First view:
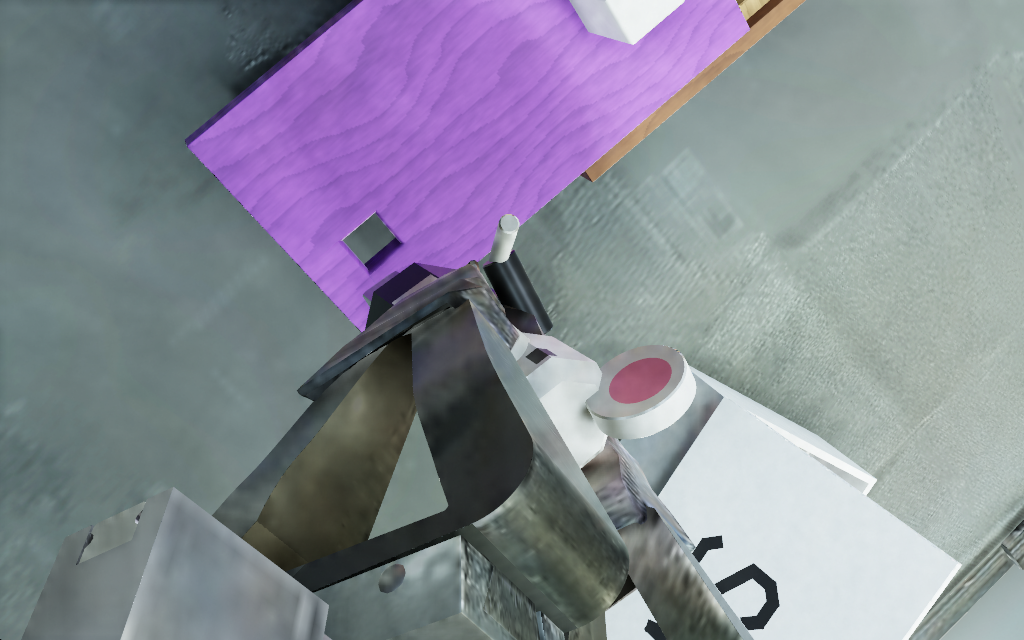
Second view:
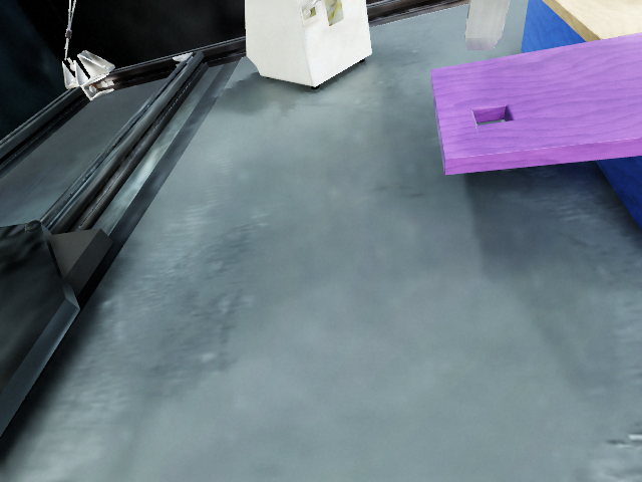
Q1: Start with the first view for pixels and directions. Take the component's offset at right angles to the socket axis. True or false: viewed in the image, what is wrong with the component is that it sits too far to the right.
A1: False

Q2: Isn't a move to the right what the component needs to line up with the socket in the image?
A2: Yes

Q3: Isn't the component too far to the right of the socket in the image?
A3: No

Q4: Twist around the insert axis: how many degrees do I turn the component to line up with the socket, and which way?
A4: 8.1°, counterclockwise

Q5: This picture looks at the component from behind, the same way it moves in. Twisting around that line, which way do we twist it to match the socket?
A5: Counterclockwise.

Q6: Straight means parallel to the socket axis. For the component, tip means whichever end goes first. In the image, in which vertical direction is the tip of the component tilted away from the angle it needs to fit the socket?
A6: Down

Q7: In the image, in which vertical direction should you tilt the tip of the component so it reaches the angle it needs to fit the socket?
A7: Up

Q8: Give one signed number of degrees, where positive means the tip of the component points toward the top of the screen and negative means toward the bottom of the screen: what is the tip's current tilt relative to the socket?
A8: -4.8

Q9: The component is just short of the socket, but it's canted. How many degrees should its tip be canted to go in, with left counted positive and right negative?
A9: -5.5°

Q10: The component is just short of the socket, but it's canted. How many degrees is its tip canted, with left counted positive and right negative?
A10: +5.5°

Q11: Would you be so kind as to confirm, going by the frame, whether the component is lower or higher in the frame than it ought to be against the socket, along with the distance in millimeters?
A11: Lower, 4.8 mm
